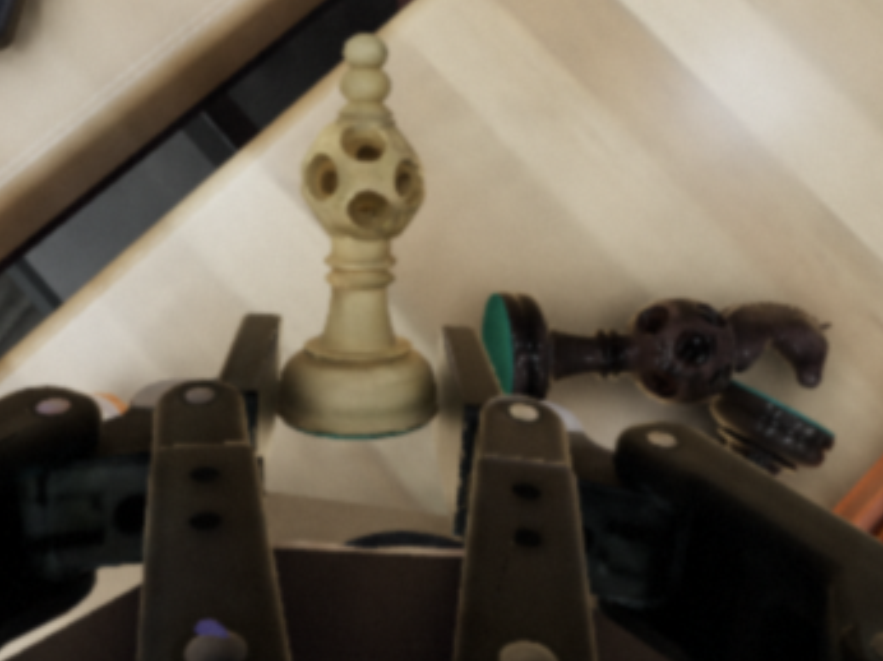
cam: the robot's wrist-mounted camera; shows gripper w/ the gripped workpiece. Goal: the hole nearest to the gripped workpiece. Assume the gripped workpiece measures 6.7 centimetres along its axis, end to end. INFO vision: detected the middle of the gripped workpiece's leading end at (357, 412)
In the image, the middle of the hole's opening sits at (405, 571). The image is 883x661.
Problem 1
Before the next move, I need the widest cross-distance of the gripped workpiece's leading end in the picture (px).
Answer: 163

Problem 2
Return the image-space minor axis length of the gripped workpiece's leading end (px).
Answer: 57

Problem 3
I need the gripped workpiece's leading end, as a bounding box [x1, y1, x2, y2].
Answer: [276, 386, 439, 443]

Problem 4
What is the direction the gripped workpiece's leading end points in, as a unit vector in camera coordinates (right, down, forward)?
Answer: [-0.02, 1.00, 0.09]

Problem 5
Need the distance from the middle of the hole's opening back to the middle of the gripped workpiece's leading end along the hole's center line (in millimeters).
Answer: 28.5

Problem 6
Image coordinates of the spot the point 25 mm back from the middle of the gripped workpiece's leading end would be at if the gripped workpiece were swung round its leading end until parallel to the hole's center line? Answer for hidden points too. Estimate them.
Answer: (359, 275)

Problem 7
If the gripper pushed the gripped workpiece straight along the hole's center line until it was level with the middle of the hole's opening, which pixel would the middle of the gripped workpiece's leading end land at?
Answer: (354, 565)
